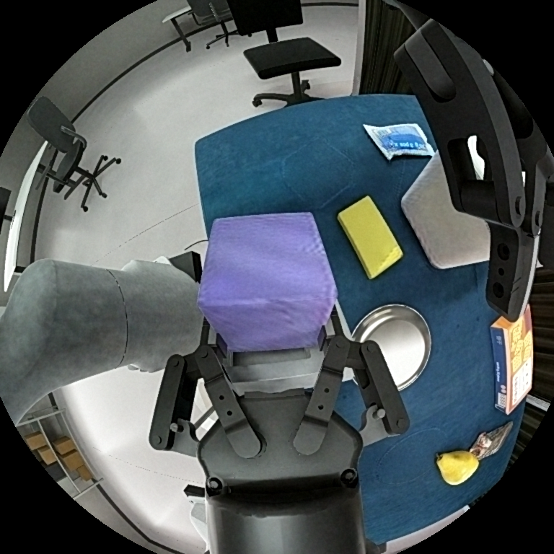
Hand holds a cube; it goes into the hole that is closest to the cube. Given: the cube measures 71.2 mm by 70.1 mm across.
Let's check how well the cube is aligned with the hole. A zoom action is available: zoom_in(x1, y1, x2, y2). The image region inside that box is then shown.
zoom_in(160, 180, 400, 420)
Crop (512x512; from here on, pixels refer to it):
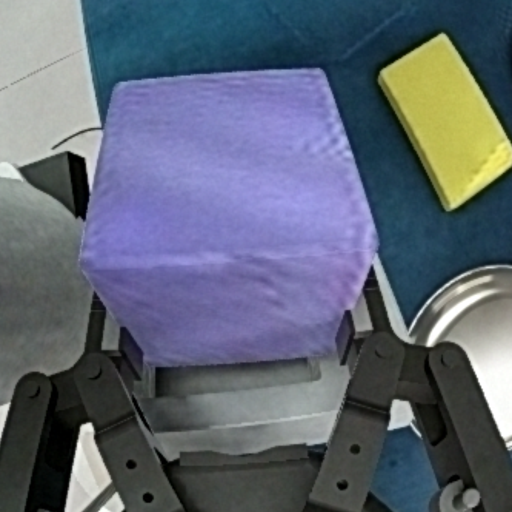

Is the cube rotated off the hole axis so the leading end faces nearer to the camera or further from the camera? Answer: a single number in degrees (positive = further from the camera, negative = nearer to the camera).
+10

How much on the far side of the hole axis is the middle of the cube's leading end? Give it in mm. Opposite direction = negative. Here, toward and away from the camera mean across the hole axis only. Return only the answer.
+2.8

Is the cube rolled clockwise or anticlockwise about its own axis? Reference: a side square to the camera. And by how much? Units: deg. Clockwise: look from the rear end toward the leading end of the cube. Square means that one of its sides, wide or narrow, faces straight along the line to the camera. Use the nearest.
clockwise, 2°

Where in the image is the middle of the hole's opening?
(223, 315)

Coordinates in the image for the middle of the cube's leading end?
(234, 279)

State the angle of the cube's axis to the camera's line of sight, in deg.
29°

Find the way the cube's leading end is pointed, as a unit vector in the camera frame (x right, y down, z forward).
[0.02, 0.62, 0.78]

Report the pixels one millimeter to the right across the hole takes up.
2.3

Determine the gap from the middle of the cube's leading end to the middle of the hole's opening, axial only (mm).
20.0 mm

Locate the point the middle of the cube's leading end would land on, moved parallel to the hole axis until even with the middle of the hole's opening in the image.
(237, 308)

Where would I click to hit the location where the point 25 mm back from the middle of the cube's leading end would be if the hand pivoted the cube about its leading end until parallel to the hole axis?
(229, 234)

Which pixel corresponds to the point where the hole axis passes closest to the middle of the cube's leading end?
(218, 286)

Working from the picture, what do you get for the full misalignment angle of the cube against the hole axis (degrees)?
10°
